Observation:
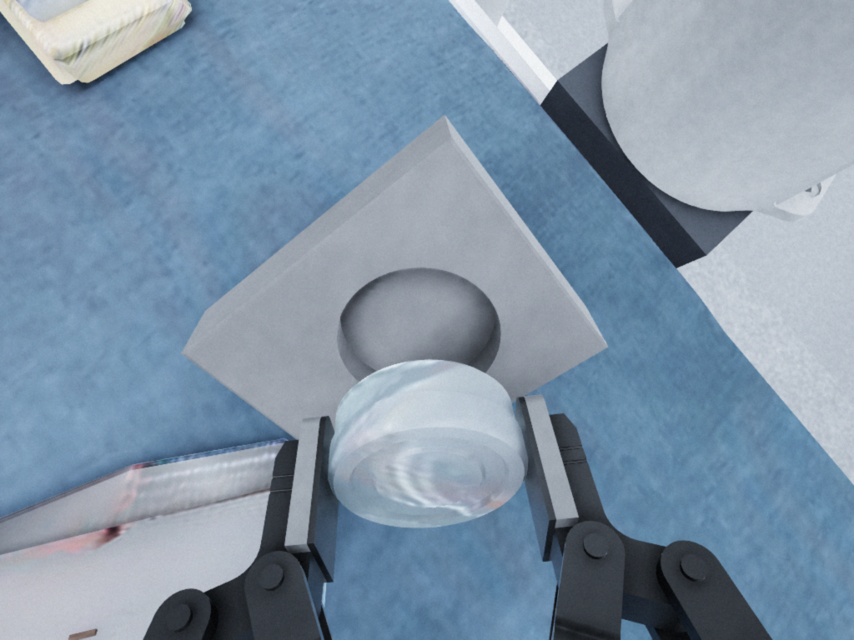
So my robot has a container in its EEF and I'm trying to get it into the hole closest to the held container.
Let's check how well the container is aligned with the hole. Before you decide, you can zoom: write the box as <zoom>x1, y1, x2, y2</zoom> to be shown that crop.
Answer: <zoom>220, 190, 530, 500</zoom>
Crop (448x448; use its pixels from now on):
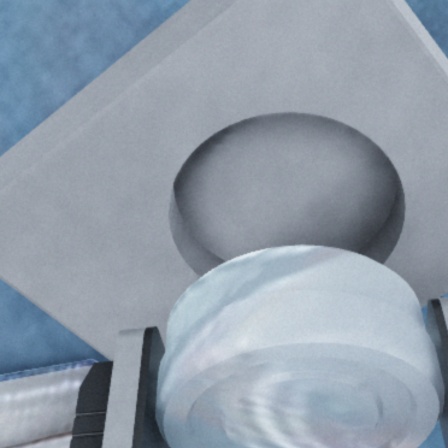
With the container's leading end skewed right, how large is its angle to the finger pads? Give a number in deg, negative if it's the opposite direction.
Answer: -0.1
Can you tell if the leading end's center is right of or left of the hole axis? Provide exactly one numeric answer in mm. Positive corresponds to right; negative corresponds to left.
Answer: 0
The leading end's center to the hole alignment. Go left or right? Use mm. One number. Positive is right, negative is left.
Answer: 0
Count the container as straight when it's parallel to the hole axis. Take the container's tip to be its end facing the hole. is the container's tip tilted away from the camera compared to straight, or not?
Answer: no
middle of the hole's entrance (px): (287, 217)
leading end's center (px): (294, 325)
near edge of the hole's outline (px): (281, 112)
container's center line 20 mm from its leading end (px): (301, 414)
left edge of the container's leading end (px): (170, 334)
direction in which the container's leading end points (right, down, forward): [-0.07, -0.68, 0.73]
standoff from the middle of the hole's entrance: 37 mm
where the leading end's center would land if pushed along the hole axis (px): (288, 219)
